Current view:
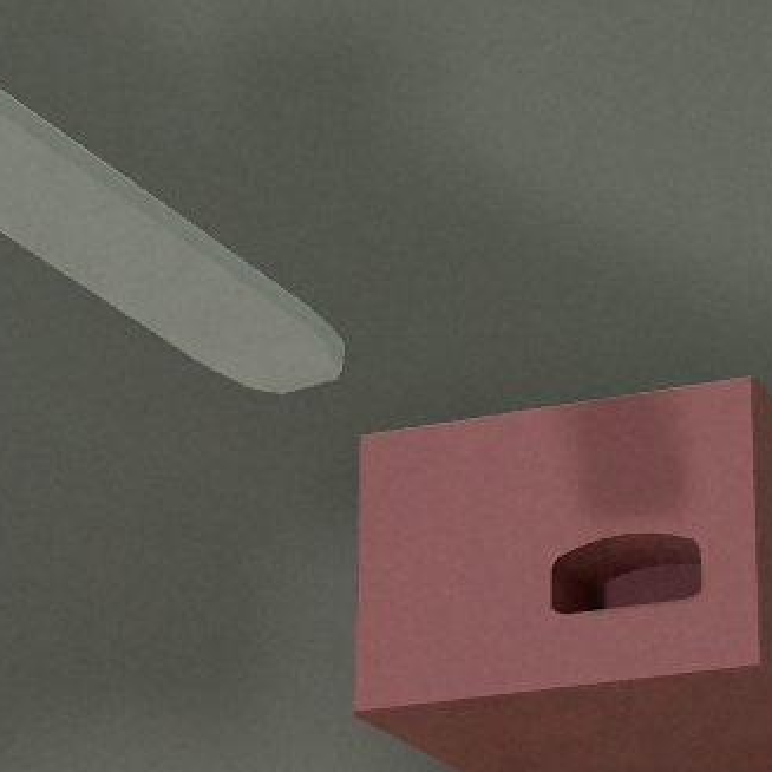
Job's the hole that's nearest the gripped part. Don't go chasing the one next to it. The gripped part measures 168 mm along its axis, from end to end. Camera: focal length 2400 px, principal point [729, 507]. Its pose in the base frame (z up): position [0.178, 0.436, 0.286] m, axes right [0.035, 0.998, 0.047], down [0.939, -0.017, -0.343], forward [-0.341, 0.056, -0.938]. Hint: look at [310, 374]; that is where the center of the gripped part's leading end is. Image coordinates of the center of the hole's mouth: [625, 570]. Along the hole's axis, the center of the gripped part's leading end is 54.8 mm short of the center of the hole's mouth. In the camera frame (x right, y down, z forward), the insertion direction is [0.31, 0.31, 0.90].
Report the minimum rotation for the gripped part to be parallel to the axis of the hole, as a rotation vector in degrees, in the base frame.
[-11, 6, 2]
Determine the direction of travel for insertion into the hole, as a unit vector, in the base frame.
[0.00, 0.35, -0.93]
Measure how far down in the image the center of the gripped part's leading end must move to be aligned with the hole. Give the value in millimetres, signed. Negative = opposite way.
0.7
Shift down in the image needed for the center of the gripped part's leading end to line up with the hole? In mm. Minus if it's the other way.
0.7
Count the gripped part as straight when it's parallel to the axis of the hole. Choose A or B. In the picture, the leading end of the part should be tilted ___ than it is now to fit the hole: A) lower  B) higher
B
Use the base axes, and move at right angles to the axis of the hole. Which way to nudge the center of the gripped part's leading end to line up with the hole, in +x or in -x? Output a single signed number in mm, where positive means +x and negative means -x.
1.0
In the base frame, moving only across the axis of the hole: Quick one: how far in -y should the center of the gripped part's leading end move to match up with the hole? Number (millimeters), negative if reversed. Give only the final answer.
-6.5
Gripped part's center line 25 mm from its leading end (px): [96, 229]
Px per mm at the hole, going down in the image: 9.4
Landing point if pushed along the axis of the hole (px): [561, 569]
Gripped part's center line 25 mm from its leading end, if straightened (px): [149, 247]
